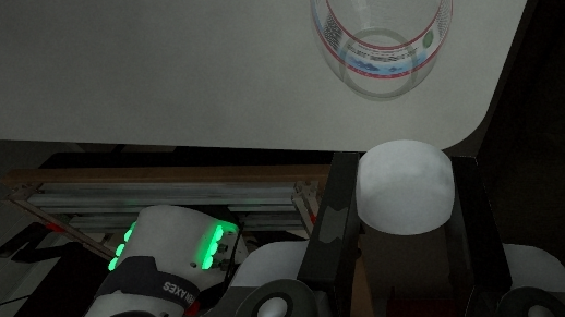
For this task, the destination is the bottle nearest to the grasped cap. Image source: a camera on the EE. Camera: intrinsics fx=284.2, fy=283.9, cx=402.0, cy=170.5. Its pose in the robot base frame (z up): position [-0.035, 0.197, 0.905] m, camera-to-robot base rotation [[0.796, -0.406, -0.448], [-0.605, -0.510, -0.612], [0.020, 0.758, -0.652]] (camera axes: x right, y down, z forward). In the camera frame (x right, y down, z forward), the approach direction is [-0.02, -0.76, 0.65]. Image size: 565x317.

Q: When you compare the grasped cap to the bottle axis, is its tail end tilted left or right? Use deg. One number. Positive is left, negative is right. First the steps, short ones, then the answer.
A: Leading end at [404, 176]
10 mm back along its center line: [404, 203]
If it were straight, that would be at [405, 205]
The difference has a component of 1.2 px left
At about 3.74 px/mm, that's 1.2 / 3.74 = 0.3 mm
Its tail end leans asin(0.3 / 10) = 2° that way, so its leading end points right
=> 2
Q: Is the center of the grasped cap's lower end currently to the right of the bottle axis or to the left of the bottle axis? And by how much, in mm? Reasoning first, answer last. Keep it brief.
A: Leading end at [404, 176], bottle at [377, 85]
Gap along the axis ≈ 29.9 mm
Pushed straight on, it lands at [402, 112]
Its miss has a component of 25.3 px right
Scale that way ≈ 2.91 px/mm
Offset = 25.3 / 2.91 = 8.7 mm
=> right, 8.7 mm
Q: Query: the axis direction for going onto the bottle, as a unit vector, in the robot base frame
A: [0.00, 0.00, -1.00]
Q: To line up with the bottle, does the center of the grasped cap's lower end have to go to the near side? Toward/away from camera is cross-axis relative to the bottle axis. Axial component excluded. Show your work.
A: Leading end at [404, 176], bottle at [377, 85]
Gap along the axis ≈ 29.9 mm
Pushed straight on, it lands at [402, 112]
Its miss has a component of 26.2 px to the far side
Scale that way ≈ 2.45 px/mm
Offset = 26.2 / 2.45 = 10.7 mm
=> yes
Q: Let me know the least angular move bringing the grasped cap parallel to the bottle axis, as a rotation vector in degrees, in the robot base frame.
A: [4, -1, 0]
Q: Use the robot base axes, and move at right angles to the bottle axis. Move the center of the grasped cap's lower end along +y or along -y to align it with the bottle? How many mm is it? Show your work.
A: Move right ≈ -8.7 mm, along [0.77, -0.64, 0.00]
Move to the far side ≈ -10.7 mm, along [-0.64, -0.77, 0.00]
y: -8.7 × -0.64 + -10.7 × -0.77 = 13.8 mm
=> +y, 13.8 mm
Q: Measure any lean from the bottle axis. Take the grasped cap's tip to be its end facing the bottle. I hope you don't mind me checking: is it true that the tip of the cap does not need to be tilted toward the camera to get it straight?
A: No
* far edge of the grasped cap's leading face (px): [402, 205]
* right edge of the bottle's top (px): [411, 86]
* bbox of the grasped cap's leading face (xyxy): [355, 138, 454, 205]
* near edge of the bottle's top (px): [376, 52]
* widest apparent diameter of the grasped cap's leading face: 98 px
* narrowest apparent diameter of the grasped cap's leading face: 67 px
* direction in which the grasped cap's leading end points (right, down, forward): [0.01, -0.72, 0.69]
